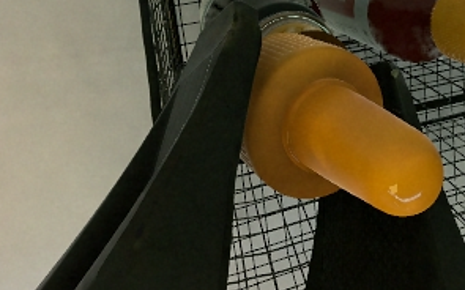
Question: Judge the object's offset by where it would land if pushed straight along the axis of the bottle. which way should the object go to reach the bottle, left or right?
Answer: right
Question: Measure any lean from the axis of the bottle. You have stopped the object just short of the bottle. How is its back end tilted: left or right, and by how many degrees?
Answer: Right, 9°
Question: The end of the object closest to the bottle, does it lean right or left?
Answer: It leans left.
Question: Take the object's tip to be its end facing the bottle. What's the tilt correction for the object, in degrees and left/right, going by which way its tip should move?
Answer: 9° right
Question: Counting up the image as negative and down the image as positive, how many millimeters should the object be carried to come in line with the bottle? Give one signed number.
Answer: -2.0 mm
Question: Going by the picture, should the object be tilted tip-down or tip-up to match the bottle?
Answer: tip-up
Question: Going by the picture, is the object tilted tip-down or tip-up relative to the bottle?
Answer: tip-down
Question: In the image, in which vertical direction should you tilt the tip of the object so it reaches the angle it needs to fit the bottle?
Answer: Up
